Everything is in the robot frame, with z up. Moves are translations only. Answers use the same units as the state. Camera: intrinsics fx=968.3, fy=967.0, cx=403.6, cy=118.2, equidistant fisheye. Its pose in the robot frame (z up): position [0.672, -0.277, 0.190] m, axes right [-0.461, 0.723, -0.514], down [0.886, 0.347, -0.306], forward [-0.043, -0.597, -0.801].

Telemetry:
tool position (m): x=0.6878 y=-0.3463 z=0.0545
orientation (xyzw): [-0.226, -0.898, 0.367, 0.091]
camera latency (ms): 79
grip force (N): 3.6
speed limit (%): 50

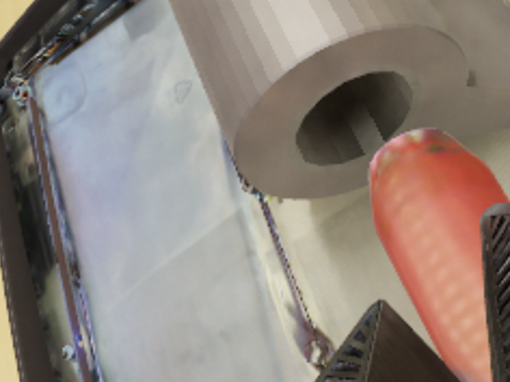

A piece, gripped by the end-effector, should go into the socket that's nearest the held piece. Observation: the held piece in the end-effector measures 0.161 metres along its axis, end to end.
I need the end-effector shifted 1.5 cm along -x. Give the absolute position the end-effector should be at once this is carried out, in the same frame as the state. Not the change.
x=0.6728 y=-0.3463 z=0.0545
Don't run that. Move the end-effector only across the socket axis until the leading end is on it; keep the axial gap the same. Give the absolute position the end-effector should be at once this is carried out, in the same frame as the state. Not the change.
x=0.6920 y=-0.3485 z=0.0548
